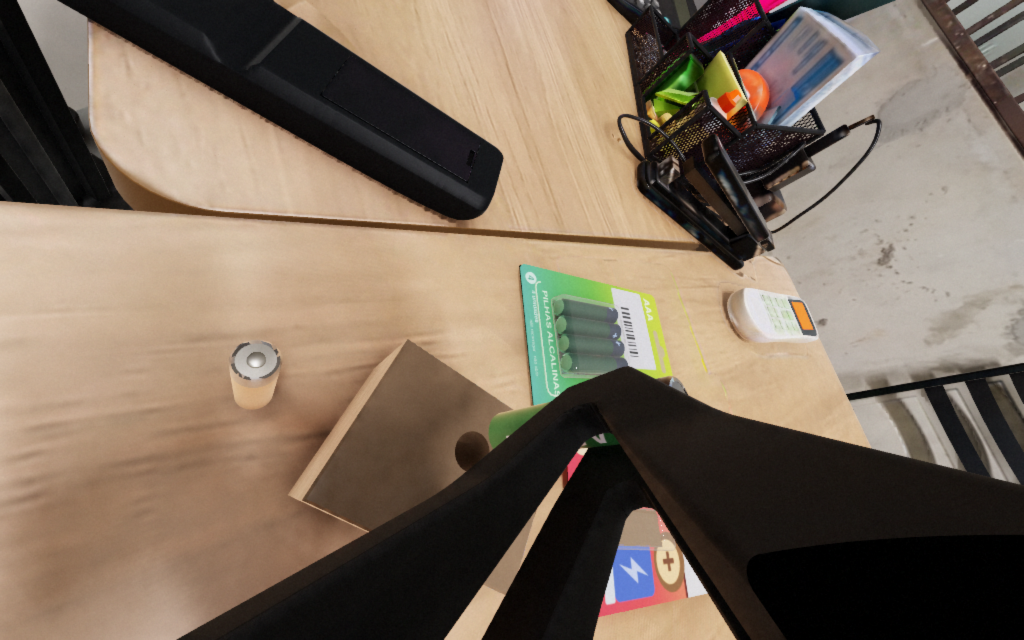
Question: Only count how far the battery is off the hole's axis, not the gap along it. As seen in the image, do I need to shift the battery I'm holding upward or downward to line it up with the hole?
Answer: downward
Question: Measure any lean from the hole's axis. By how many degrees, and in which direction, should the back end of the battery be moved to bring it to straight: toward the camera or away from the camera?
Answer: 12.5°, toward the camera
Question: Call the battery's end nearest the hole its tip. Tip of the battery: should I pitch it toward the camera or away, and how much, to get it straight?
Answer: Away, 12.5°
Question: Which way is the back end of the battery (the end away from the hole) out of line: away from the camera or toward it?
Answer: Away from the camera
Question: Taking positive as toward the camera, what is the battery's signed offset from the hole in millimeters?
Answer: +5.4 mm
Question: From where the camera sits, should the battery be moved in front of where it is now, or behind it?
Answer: behind
